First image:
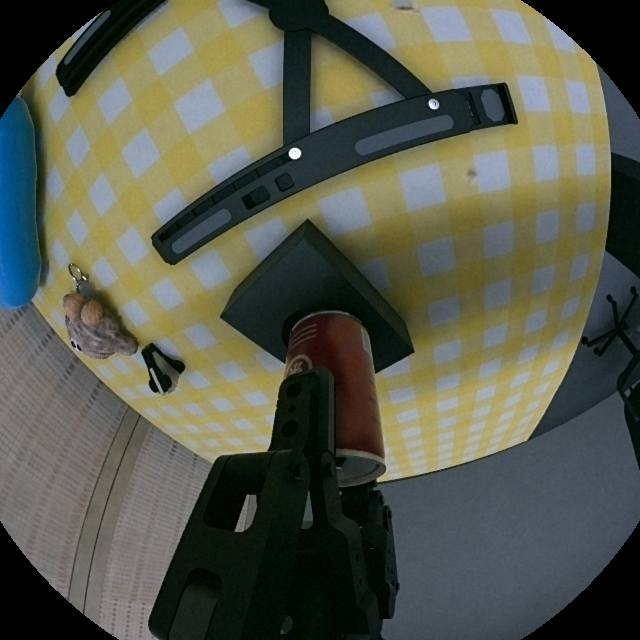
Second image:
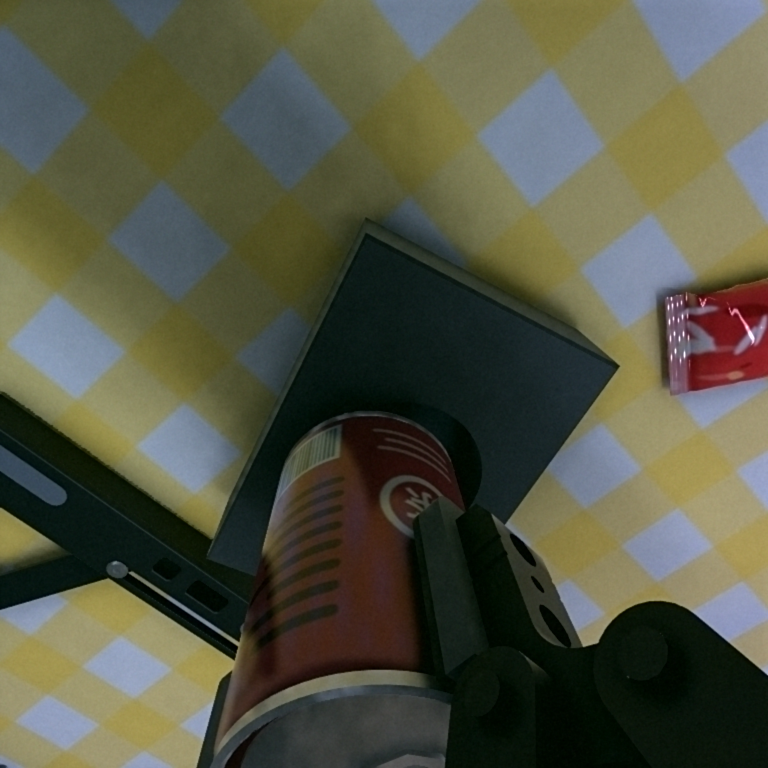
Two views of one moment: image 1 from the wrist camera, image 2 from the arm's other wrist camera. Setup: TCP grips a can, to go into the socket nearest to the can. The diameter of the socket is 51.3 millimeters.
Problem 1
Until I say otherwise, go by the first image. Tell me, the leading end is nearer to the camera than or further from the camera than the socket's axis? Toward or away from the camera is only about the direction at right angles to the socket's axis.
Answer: nearer

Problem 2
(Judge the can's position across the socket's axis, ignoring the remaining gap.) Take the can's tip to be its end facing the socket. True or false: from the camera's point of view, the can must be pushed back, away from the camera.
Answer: True
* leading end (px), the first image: (329, 340)
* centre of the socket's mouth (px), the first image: (317, 336)
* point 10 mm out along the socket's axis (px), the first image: (317, 346)
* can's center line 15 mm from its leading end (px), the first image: (329, 357)
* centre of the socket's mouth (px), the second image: (401, 475)
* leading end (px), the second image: (368, 486)
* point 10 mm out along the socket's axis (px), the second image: (403, 494)
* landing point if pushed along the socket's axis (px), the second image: (368, 463)
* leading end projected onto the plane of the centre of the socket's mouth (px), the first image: (329, 327)
